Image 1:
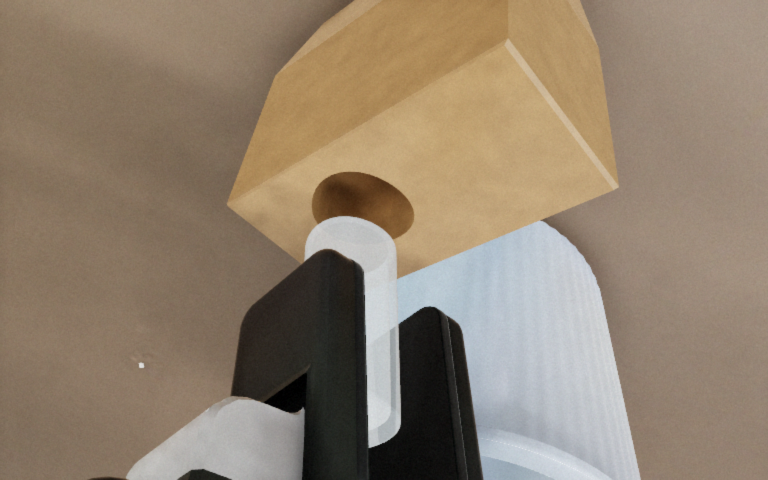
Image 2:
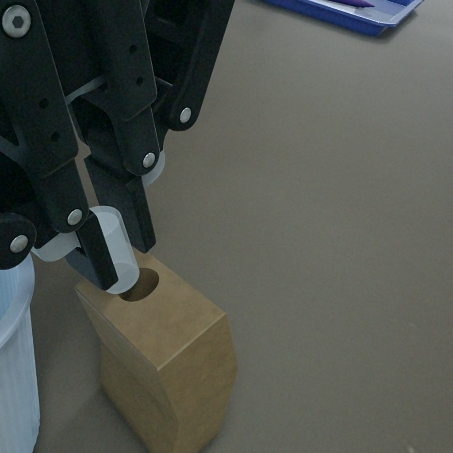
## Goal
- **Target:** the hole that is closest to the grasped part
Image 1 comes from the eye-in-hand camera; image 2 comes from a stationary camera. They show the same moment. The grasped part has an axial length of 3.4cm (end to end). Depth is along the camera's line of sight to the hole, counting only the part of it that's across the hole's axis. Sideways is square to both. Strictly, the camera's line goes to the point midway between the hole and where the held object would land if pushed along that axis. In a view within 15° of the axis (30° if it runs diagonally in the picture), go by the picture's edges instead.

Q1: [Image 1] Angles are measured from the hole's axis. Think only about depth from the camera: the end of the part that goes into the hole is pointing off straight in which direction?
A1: Away from the camera
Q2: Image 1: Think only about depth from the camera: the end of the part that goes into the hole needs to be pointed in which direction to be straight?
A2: Toward the camera
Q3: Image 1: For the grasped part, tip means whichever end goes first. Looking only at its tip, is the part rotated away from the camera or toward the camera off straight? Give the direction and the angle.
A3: Away from the camera, 6°
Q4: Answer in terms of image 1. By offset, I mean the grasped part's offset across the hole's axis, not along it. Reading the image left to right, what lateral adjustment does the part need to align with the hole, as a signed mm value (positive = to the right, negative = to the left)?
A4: +1 mm
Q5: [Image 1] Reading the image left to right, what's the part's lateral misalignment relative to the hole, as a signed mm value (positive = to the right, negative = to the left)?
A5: -1 mm
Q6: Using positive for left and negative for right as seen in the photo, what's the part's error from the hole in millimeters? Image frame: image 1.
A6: +1 mm
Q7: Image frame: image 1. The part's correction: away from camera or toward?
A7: Toward the camera.
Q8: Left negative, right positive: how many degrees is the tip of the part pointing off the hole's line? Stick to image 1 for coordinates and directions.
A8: -8°
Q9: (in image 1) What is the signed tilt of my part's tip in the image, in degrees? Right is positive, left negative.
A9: -8°
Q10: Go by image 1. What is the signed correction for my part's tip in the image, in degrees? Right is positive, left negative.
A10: 8°
